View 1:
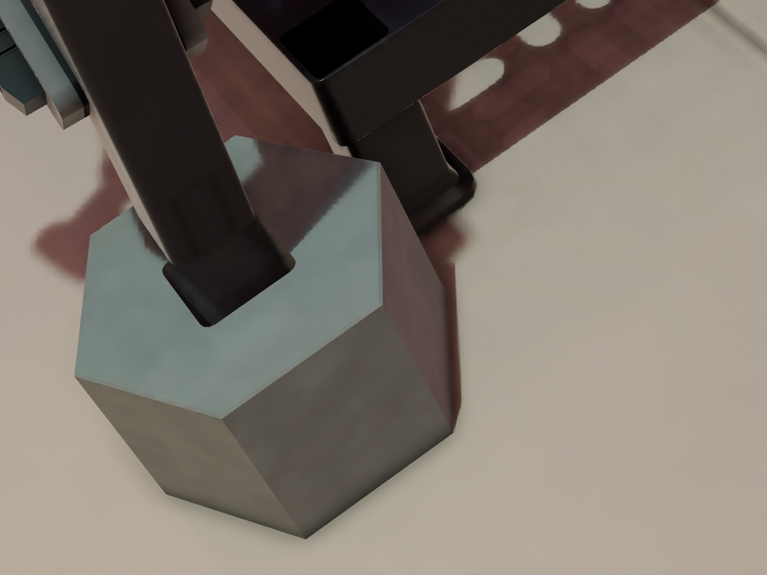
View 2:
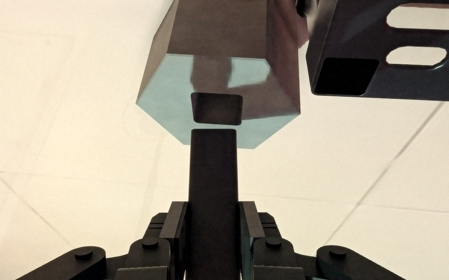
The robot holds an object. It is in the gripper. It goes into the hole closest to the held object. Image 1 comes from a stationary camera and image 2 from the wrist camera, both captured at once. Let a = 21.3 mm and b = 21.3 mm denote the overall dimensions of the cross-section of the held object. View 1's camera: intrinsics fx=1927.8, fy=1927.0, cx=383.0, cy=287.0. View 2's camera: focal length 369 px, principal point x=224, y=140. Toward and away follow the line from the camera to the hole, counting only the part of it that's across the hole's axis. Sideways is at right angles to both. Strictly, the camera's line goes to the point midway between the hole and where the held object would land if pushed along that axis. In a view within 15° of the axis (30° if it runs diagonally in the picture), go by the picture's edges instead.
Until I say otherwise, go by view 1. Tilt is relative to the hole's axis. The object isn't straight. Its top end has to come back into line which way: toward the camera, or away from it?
away

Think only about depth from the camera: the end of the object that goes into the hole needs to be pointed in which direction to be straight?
Toward the camera

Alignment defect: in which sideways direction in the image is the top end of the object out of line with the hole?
Right

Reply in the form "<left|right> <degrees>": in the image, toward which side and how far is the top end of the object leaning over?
right 5
